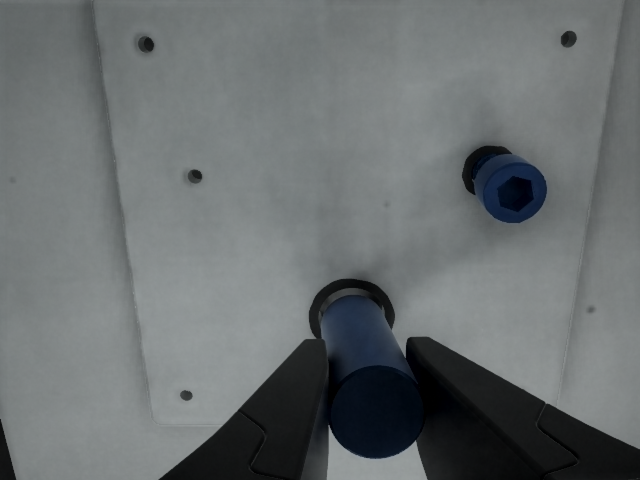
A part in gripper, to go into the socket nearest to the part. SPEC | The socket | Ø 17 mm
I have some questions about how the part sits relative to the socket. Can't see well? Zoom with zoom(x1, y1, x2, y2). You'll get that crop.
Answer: zoom(230, 150, 560, 480)
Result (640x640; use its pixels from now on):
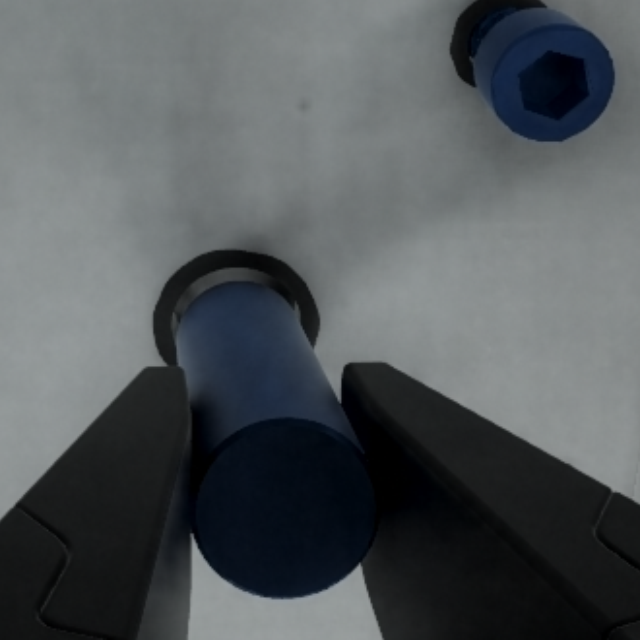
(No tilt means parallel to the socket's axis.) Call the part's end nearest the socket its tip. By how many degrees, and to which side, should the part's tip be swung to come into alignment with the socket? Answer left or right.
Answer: 3 degrees, right
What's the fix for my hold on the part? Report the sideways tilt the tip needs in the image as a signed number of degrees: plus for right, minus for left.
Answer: 3°
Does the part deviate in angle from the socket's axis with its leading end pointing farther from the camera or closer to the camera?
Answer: Farther
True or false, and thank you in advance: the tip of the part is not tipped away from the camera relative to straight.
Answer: False
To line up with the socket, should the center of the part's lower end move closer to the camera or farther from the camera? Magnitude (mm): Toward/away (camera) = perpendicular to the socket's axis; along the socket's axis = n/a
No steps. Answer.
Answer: 0.1 mm farther
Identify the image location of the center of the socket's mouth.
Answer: (236,326)
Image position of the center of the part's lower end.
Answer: (238,340)
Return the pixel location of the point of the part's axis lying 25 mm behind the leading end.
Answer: (257,407)
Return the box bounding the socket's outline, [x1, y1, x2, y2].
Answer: [172, 267, 301, 382]
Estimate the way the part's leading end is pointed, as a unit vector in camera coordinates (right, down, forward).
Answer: [-0.02, -0.13, 0.99]
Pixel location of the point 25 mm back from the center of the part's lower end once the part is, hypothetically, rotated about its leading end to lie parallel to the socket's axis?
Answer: (249,456)
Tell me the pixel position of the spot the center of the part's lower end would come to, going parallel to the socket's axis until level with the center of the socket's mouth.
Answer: (237,325)
